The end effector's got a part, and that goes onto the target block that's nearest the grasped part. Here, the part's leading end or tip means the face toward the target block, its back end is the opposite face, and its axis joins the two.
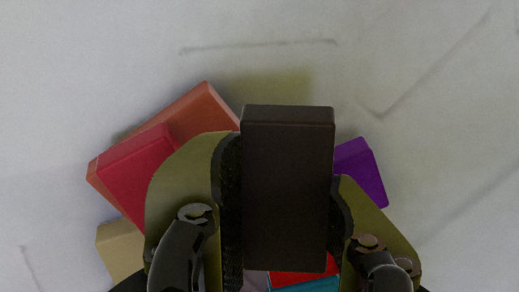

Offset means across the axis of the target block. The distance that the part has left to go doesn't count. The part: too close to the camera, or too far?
Too close

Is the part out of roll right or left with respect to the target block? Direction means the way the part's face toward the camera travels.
right

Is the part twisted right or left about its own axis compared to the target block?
right

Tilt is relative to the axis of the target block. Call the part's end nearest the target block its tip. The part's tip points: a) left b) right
b

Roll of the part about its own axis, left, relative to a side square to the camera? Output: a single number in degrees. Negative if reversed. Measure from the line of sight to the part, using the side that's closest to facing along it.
+1.9
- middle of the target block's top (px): x=298, y=223
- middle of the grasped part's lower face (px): x=286, y=181
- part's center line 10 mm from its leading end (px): x=285, y=198
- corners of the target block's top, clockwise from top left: x=246, y=164, x=328, y=146, x=344, y=274, x=271, y=290
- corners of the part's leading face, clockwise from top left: x=242, y=102, x=334, y=105, x=325, y=251, x=245, y=248
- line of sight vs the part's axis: 33.1°
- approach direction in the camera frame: [-0.15, -0.48, 0.86]
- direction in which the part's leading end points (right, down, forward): [0.07, -0.50, 0.86]
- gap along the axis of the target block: 7.6 mm
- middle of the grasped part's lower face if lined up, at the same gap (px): x=302, y=235
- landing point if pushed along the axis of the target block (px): x=282, y=170
